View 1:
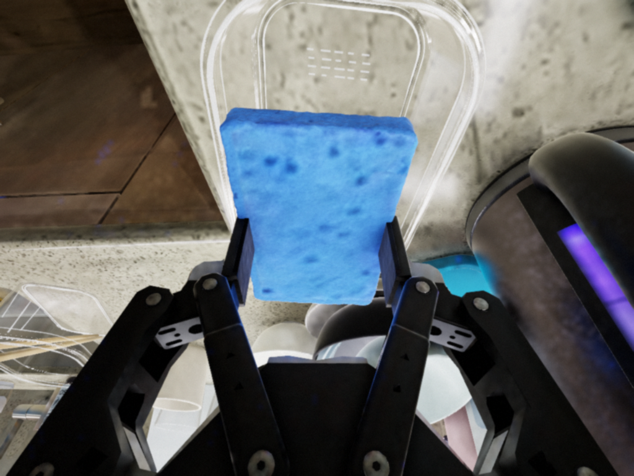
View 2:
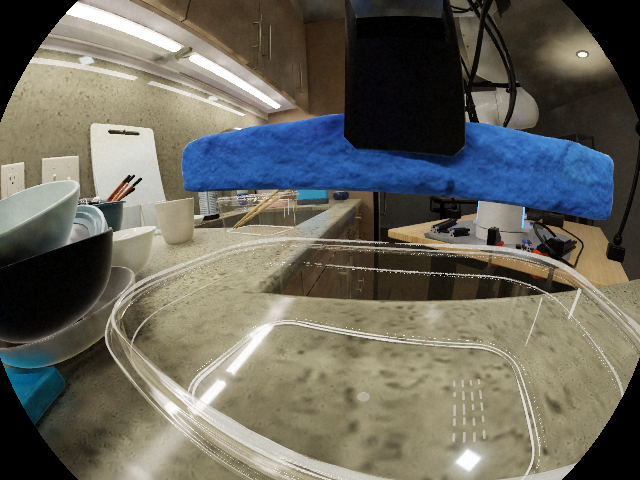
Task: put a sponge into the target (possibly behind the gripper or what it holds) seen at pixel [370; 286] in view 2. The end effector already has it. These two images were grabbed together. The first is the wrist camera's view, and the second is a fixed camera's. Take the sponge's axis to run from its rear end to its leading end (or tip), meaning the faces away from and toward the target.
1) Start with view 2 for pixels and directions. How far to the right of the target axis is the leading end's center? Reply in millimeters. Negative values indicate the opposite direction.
+8.1

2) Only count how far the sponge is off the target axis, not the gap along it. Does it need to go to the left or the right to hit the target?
left

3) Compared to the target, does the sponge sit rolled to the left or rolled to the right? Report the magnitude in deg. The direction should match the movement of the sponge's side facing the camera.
3° right

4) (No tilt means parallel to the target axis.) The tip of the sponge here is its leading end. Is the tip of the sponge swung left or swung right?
It's swung left.

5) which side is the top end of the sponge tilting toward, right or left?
right

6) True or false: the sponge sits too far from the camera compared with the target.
True

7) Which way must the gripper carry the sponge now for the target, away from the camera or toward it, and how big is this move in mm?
Toward the camera, 5.2 mm.
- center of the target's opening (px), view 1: (328, 191)
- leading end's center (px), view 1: (316, 220)
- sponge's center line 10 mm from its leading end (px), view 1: (315, 234)
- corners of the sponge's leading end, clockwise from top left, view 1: (226, 105), (415, 114), (369, 288), (259, 282)
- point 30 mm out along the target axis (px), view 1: (327, 228)
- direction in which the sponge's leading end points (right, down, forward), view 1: [0.04, -0.72, 0.70]
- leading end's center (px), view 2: (395, 189)
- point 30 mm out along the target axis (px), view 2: (369, 194)
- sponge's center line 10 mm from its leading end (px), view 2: (395, 158)
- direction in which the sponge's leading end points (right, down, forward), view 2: [-0.01, 0.97, 0.24]
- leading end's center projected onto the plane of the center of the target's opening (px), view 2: (393, 280)
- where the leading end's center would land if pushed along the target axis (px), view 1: (318, 180)

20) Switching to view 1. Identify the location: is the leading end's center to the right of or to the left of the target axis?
left
